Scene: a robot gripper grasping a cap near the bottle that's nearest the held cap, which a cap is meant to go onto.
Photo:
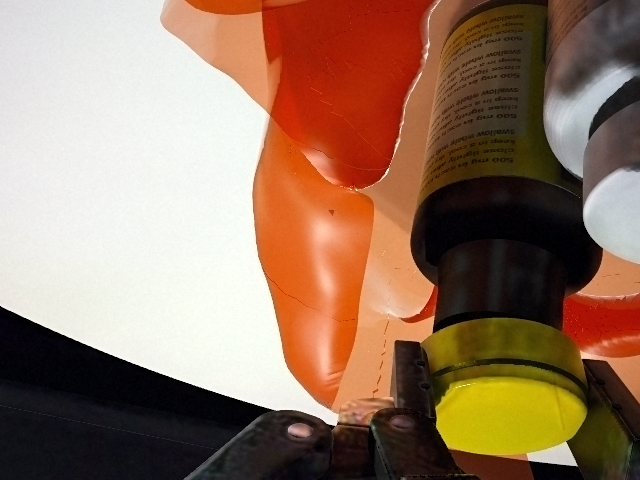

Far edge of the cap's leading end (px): (493, 402)
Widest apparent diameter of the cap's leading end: 168 px
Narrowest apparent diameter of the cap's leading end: 85 px

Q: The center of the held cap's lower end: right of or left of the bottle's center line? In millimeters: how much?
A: 0.1 mm right

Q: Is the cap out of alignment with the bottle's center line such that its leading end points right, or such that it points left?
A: Left

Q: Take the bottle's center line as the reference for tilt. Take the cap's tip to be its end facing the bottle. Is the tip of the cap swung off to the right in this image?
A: No.
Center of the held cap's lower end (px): (494, 364)
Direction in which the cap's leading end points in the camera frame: [0.09, -0.76, 0.65]
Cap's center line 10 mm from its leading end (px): (498, 401)

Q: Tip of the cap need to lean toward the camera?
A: Yes

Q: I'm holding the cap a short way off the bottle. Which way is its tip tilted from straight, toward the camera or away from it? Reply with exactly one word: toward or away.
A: away
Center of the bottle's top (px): (495, 341)
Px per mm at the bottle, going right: 4.2
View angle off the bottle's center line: 64°
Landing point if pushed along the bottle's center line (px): (496, 341)
